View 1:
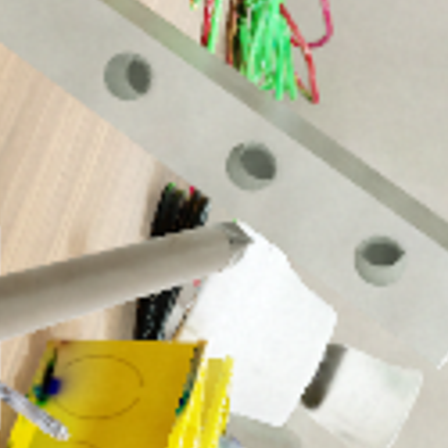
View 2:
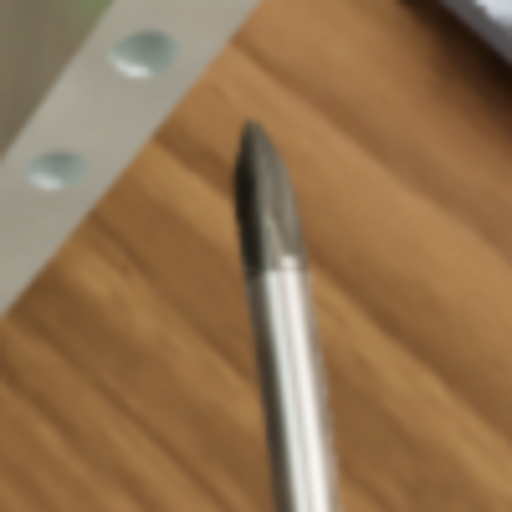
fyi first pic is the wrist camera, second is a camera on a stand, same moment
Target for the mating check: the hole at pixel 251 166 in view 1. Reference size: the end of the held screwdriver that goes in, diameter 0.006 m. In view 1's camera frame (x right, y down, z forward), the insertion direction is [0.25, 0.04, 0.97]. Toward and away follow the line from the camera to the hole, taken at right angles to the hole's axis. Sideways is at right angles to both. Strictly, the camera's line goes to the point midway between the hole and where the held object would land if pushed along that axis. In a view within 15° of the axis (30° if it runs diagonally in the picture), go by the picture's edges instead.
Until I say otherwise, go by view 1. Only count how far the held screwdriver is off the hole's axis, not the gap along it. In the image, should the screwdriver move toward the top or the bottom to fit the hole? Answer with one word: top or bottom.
top
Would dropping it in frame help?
No
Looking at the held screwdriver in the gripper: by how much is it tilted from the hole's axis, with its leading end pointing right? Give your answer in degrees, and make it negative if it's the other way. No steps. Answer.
13
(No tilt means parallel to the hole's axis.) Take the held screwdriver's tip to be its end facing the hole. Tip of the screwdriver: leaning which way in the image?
Right
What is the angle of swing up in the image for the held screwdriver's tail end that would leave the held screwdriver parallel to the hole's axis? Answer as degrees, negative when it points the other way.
-1
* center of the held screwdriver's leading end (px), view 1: [248, 239]
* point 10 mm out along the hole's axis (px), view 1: [244, 172]
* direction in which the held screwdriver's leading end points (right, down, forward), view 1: [0.47, 0.06, 0.88]
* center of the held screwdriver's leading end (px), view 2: [251, 121]
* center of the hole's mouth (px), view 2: [145, 53]
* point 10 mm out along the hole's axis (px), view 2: [160, 140]
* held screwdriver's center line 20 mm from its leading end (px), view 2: [284, 334]
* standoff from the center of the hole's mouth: 10.2 mm
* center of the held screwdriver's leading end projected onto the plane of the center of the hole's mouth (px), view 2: [232, 33]
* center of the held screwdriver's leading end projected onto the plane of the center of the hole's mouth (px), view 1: [255, 230]
